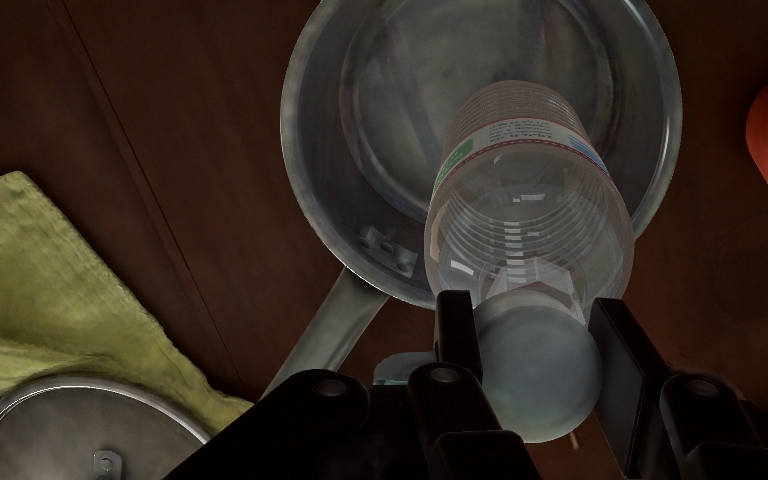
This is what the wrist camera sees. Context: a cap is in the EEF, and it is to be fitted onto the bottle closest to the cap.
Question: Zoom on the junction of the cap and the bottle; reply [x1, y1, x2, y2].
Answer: [450, 230, 700, 480]
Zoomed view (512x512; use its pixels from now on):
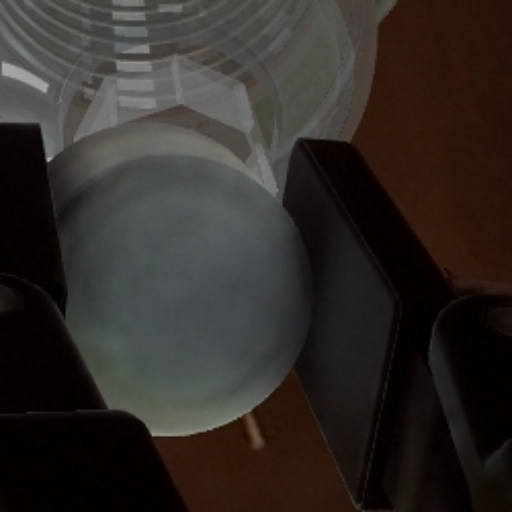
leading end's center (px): (142, 255)
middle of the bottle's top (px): (175, 186)
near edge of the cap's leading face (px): (124, 122)
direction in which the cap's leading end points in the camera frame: [0.01, -0.12, 0.99]
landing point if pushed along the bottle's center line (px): (136, 170)
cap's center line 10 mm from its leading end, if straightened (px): (146, 301)
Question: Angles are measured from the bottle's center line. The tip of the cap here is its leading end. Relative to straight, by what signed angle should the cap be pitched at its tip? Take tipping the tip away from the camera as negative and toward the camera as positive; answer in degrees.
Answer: +13°
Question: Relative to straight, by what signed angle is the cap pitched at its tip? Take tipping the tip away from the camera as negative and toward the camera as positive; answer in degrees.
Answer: -13°
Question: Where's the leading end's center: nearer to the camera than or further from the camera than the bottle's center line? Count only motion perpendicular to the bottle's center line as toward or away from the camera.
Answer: nearer
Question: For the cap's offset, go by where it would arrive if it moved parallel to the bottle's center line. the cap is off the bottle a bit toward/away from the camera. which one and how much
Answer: toward, 3 mm
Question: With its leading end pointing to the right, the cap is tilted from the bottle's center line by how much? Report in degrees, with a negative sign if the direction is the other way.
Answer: -9
